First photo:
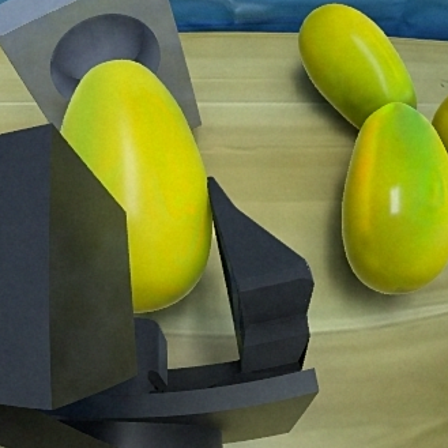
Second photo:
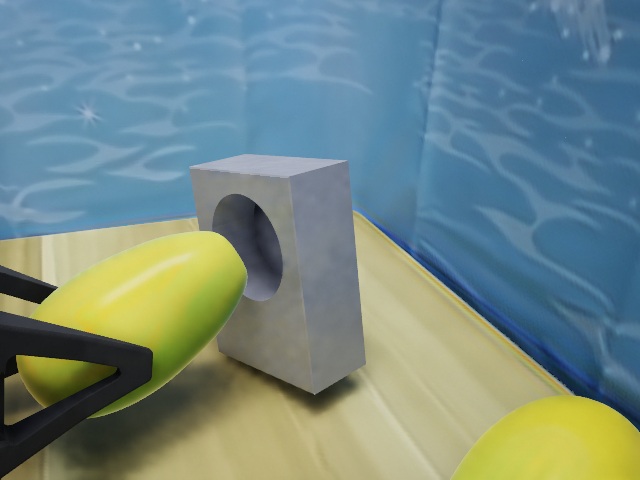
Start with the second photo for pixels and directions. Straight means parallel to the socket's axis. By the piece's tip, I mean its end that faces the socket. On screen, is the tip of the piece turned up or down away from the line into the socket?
up

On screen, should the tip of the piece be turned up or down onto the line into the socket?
down

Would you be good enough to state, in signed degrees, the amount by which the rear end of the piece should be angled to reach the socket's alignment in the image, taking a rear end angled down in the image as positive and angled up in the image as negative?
-14°

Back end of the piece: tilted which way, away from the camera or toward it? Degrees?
Away from the camera, 20°

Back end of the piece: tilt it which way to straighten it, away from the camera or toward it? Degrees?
Toward the camera, 20°

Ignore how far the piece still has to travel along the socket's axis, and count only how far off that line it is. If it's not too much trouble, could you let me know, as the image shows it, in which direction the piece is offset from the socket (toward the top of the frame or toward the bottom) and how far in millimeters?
Toward the bottom of the frame, 1.4 mm

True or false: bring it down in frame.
False

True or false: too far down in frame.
True

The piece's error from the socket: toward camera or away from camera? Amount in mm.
Toward camera, 2.4 mm.

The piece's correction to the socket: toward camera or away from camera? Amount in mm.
Away from camera, 2.4 mm.
